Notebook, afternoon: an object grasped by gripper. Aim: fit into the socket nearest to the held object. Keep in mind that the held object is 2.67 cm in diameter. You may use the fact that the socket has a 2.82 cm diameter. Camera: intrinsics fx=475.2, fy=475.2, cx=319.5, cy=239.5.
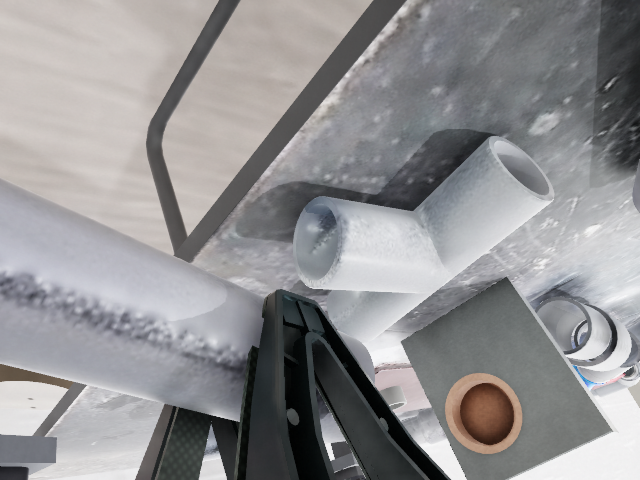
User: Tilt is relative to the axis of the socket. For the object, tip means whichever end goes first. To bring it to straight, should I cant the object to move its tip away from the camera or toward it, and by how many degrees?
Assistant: Tip away from the camera, 13°
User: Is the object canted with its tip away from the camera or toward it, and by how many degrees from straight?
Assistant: Tip toward the camera, 13°
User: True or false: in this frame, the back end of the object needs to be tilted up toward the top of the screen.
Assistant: False
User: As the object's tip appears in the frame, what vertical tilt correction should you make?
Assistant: Tip tilted up
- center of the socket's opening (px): [482, 412]
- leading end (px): [335, 387]
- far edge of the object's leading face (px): [300, 382]
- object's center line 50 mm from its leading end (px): [160, 326]
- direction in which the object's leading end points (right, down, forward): [0.70, 0.42, 0.58]
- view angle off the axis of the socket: 16°
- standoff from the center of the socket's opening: 127.0 mm
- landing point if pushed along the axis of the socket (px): [481, 411]
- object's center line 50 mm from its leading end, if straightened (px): [183, 362]
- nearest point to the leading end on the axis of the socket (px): [335, 388]
